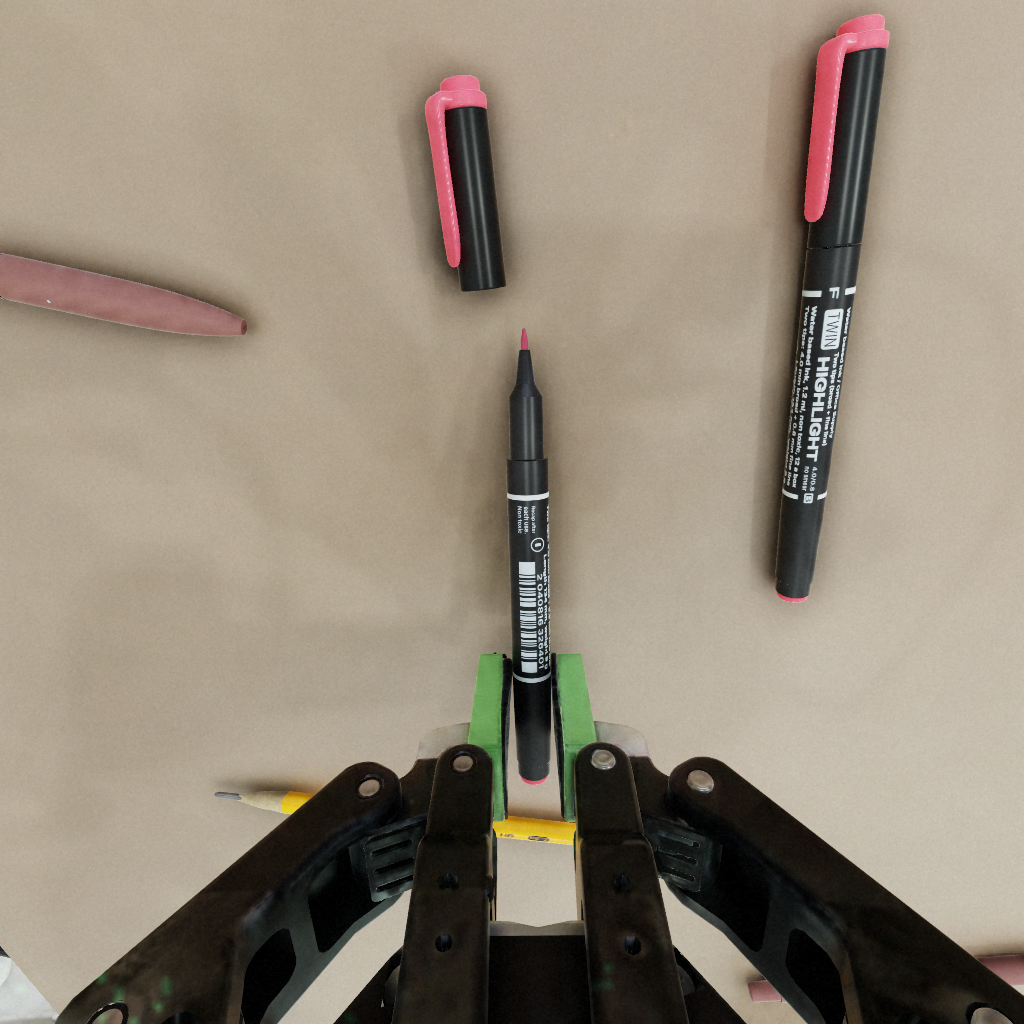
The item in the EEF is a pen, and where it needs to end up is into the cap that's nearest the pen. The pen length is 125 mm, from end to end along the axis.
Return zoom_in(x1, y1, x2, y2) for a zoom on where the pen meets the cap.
zoom_in(400, 270, 600, 470)
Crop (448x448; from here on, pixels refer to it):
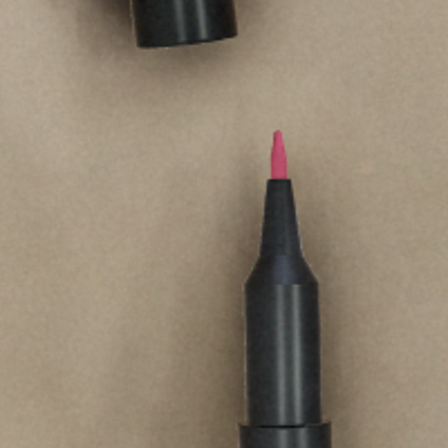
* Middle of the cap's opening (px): (187, 42)
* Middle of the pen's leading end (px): (277, 129)
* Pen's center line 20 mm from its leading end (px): (282, 317)
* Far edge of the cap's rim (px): (188, 39)
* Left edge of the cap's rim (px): (144, 47)
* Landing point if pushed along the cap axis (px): (268, 32)
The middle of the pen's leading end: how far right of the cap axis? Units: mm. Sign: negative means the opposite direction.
9
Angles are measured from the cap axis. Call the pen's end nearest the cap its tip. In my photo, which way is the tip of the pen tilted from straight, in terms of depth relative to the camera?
Away from the camera
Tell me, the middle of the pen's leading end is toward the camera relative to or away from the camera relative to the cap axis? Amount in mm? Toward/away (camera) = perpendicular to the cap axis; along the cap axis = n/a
Hard to tell from this view: somewhere between 3 mm toward and 12 mm away. A closer look or another angle would help.
